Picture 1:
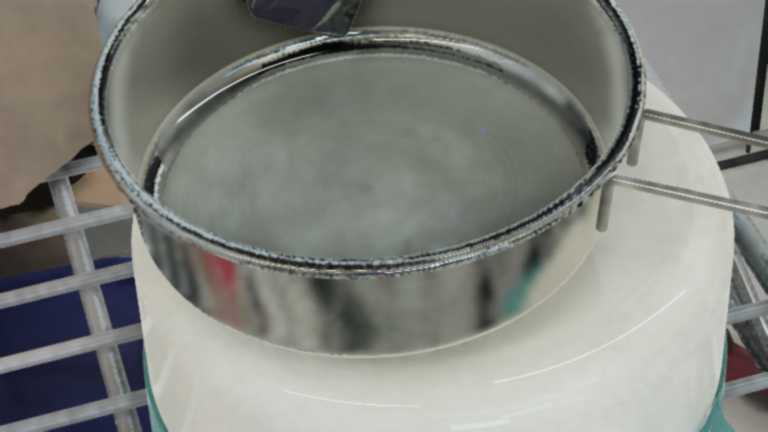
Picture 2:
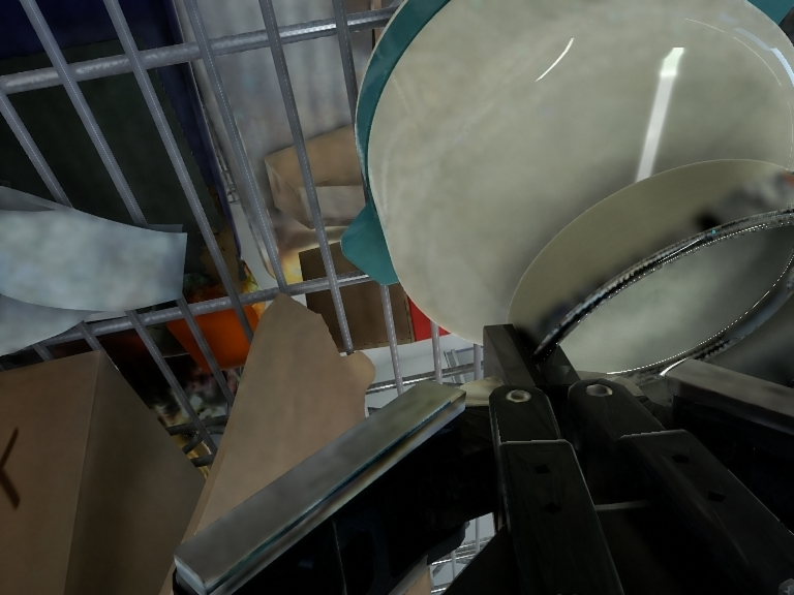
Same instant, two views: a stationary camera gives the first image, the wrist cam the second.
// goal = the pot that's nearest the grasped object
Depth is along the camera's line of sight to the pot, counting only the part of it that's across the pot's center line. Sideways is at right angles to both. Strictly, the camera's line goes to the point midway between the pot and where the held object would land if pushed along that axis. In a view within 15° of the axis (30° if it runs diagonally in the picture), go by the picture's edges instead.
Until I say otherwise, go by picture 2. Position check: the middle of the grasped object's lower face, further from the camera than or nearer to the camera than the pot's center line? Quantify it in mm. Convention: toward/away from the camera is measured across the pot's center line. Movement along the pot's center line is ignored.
Further, 17 mm
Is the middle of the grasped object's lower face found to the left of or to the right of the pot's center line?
Right
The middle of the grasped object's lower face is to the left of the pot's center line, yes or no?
No
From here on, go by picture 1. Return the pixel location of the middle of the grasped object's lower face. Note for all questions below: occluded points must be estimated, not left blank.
[373, 192]
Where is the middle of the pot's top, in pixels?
[424, 184]
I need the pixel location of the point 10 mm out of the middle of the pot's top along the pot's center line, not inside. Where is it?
[422, 146]
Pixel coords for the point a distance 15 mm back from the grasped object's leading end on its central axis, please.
[369, 132]
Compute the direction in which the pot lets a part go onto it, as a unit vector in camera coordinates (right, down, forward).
[0.04, 0.72, 0.69]
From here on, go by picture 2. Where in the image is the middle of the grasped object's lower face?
[654, 285]
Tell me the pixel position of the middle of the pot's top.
[607, 231]
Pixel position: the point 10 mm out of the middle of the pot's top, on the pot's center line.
[623, 255]
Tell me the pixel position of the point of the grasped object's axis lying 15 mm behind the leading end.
[680, 325]
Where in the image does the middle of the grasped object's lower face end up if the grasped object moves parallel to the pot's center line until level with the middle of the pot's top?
[636, 257]
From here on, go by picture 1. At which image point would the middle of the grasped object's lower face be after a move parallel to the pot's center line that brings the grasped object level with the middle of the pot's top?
[376, 236]
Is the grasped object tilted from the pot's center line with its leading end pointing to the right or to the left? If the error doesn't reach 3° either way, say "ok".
ok
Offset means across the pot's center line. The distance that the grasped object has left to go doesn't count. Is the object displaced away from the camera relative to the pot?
No
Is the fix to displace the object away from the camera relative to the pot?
Yes
